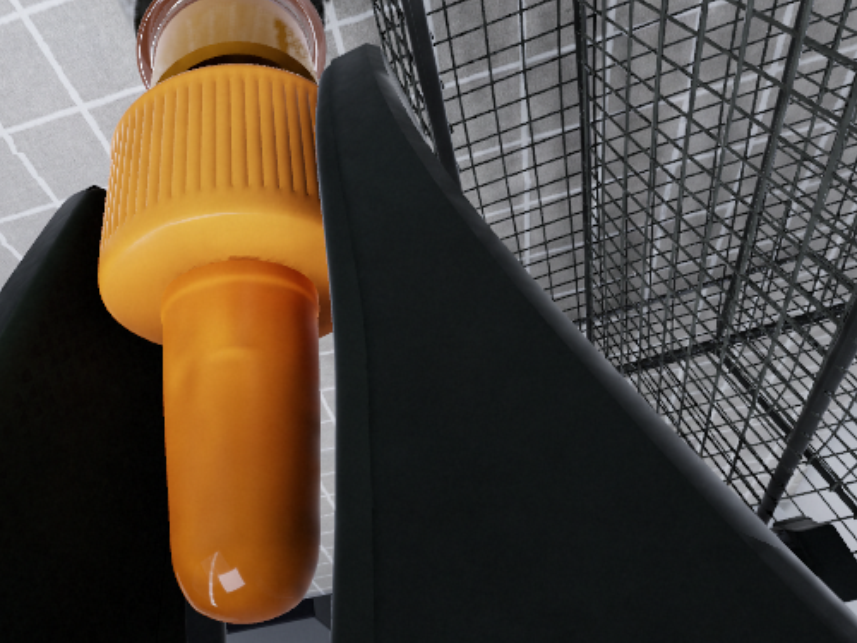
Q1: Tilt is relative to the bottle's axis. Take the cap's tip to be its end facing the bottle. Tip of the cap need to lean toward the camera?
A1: No

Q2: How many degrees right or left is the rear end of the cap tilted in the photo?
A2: 2° left.

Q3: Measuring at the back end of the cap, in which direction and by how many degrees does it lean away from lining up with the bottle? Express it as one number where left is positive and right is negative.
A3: +2°

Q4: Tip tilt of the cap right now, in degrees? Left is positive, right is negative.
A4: -2°
